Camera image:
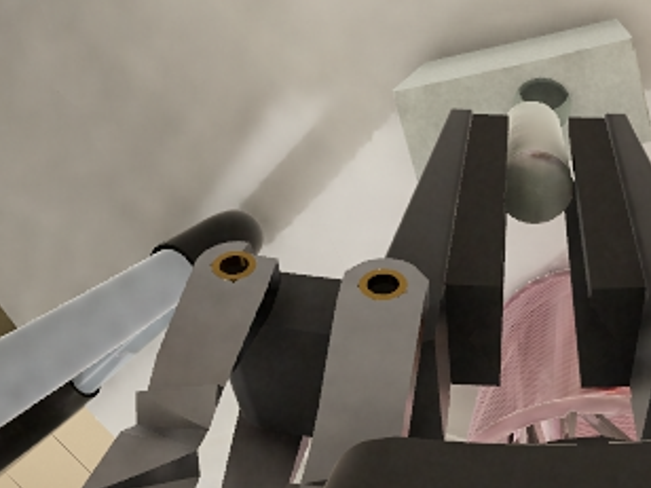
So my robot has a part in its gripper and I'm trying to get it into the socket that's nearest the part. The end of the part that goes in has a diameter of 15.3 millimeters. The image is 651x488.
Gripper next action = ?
Tilt the part's rear end 4° left, pivoting on its leading end. Shift the part 2 mm right. Then push it straight in.

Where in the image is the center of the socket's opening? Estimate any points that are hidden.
(542, 106)

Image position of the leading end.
(531, 128)

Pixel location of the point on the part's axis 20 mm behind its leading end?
(534, 148)

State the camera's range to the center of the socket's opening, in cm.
19.6 cm

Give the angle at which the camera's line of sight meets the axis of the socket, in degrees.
13

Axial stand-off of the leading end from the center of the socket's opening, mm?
Hard to tell when looking along the axis: probably 14 to 34 mm. A look from the side would help.

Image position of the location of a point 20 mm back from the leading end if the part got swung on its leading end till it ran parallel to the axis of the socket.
(527, 150)

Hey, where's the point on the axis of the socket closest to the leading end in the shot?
(539, 127)

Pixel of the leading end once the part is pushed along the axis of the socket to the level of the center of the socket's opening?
(534, 106)
